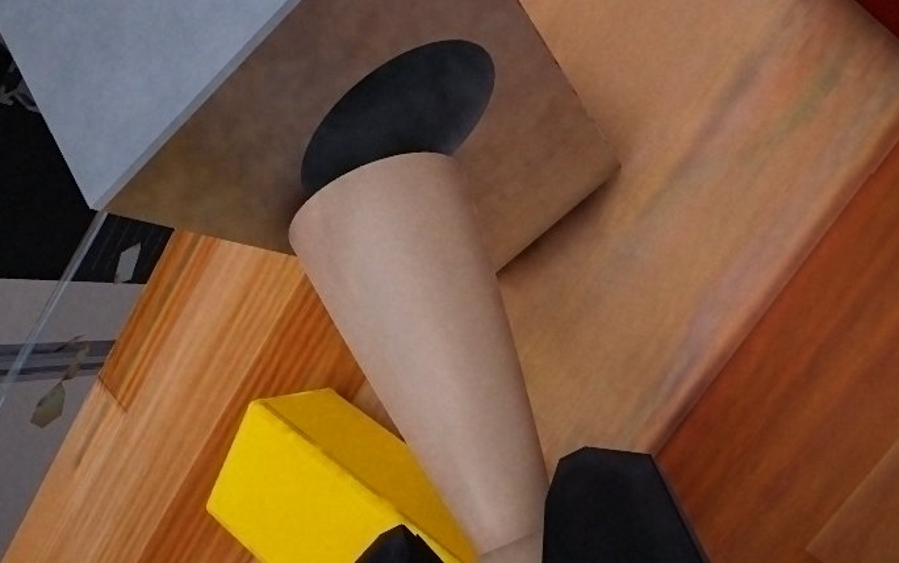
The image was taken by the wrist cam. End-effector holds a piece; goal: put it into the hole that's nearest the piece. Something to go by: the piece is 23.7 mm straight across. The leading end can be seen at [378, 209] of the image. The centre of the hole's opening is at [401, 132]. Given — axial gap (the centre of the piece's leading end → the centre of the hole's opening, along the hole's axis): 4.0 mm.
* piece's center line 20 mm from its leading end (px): [439, 351]
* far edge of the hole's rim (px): [428, 175]
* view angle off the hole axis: 60°
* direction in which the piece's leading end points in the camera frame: [-0.37, -0.85, 0.38]
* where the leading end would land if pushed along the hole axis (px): [362, 186]
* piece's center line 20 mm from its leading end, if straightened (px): [468, 335]
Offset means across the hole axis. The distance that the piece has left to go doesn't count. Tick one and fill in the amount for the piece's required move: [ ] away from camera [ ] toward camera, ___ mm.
Toward camera, 5.0 mm
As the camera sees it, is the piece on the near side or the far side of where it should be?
the far side
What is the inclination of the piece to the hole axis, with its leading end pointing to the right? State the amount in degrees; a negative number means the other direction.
11
